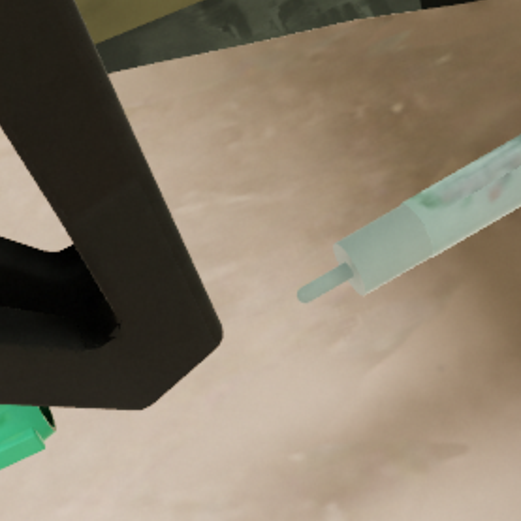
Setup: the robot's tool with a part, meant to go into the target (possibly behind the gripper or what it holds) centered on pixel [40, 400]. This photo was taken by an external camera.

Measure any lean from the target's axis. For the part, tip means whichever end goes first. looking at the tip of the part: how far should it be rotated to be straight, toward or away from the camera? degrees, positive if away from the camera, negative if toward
+5°
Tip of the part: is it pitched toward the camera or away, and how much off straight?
Toward, 5°
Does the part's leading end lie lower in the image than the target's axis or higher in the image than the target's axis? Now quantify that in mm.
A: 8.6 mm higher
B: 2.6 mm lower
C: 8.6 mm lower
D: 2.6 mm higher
B
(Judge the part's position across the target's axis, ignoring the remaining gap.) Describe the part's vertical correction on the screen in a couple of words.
Move it up
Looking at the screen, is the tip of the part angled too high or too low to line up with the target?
Too low
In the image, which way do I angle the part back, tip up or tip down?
Tip up
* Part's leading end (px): (297, 299)
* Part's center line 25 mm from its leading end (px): (477, 195)
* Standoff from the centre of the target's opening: 33.8 mm
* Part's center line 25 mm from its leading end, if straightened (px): (490, 206)
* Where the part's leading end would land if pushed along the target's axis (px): (49, 419)
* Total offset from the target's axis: 2.6 mm
